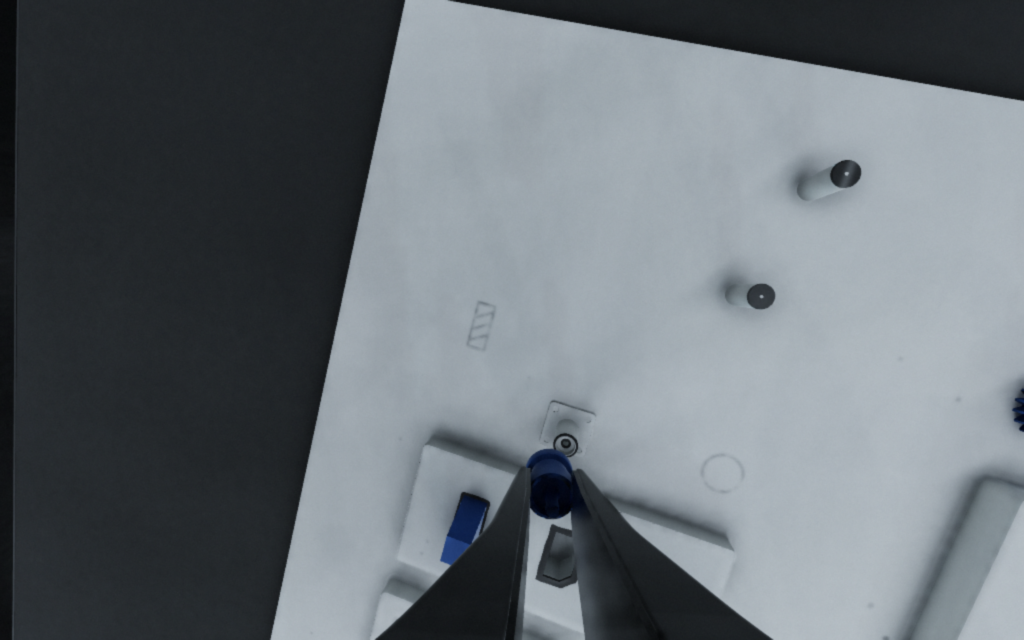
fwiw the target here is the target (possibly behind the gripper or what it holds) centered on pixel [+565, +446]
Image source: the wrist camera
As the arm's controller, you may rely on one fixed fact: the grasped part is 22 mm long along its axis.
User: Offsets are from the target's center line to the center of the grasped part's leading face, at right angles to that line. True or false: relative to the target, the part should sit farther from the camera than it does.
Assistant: False

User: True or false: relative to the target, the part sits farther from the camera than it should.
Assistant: True

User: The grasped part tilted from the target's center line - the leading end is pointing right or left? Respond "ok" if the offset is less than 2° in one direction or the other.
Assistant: left

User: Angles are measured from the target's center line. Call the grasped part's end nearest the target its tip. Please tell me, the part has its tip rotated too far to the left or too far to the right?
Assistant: Too far to the left.

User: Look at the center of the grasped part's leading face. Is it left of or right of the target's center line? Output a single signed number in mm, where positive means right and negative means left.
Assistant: -4

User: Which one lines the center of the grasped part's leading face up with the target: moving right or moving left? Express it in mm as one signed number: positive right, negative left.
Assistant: 4

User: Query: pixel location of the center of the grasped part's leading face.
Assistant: (548, 470)

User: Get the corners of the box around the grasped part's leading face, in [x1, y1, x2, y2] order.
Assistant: [525, 447, 572, 492]

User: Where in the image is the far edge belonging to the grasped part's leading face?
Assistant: (545, 492)

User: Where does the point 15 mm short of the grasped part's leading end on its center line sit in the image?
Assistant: (551, 497)

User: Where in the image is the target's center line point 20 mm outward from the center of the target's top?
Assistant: (562, 473)

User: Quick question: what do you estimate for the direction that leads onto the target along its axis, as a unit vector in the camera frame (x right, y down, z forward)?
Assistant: [0.17, -0.09, 0.98]

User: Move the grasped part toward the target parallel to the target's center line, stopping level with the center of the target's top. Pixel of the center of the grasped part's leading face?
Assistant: (552, 451)
